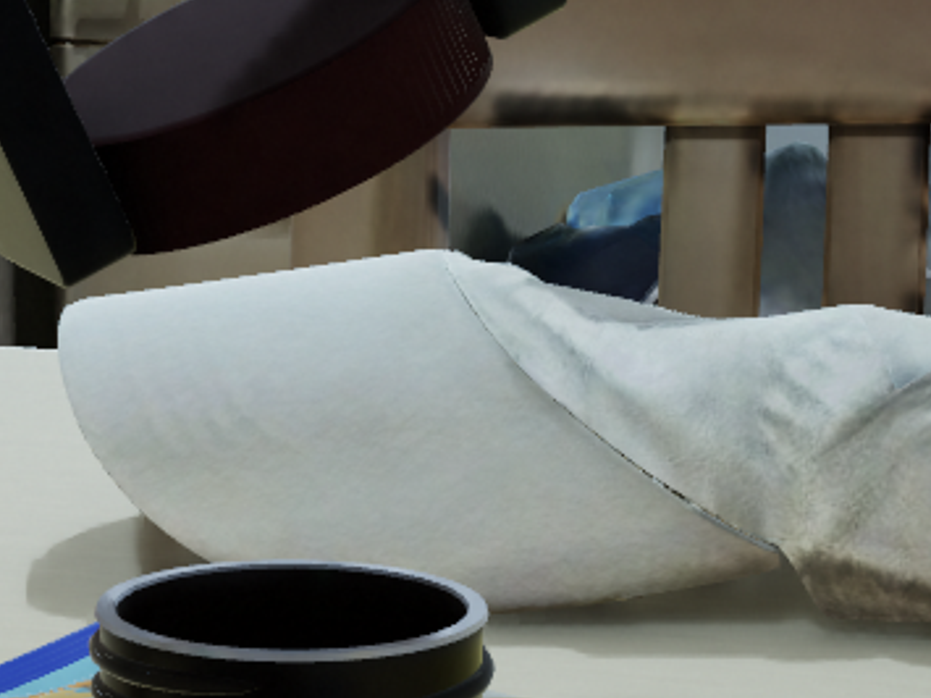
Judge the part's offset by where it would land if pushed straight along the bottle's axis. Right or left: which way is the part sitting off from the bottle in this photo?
left
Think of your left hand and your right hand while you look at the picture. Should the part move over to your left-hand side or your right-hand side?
It should move over to the right-hand side.
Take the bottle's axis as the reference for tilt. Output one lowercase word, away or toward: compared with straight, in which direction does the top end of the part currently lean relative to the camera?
toward
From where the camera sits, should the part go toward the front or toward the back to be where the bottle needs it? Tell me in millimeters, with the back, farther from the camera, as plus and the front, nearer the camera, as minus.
-12.3 mm
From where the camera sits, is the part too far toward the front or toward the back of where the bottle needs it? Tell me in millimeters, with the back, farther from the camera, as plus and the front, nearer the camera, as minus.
+12.3 mm
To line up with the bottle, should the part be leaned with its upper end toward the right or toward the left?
Its upper end should be leaned toward the right.
